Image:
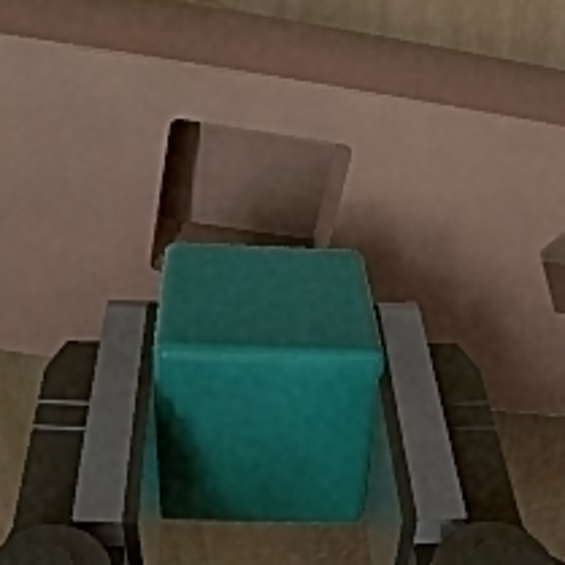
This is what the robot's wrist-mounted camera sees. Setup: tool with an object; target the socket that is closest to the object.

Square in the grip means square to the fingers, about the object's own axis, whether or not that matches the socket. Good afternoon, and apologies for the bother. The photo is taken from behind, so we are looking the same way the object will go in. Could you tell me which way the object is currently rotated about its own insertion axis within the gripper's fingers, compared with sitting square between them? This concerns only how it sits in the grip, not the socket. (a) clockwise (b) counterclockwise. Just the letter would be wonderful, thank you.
a

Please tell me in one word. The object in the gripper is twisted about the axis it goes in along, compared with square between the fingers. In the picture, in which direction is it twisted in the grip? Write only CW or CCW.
CW

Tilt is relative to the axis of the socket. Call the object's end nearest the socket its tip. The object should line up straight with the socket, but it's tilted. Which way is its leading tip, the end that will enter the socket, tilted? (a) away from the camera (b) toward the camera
a

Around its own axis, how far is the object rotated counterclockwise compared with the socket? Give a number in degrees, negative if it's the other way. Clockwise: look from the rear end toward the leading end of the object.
6

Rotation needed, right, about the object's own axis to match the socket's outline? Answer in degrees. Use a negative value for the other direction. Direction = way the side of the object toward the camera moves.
6

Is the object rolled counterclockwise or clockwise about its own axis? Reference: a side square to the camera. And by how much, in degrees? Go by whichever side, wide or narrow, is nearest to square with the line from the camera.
Clockwise, 5 degrees

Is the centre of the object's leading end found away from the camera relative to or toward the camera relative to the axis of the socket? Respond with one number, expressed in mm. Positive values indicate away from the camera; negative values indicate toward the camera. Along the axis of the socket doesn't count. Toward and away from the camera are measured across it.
4.5

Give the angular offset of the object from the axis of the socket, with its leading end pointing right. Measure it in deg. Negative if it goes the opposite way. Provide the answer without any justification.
-1

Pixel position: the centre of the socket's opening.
x=247, y=210

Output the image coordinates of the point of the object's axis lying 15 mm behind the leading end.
x=262, y=392

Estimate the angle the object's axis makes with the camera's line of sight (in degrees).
33 degrees

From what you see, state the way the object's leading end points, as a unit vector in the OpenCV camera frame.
[-0.13, -0.43, 0.89]

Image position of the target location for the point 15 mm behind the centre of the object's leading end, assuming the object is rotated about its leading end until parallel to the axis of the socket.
x=260, y=402

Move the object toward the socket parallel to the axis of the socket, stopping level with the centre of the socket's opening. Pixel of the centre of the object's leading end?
x=259, y=234
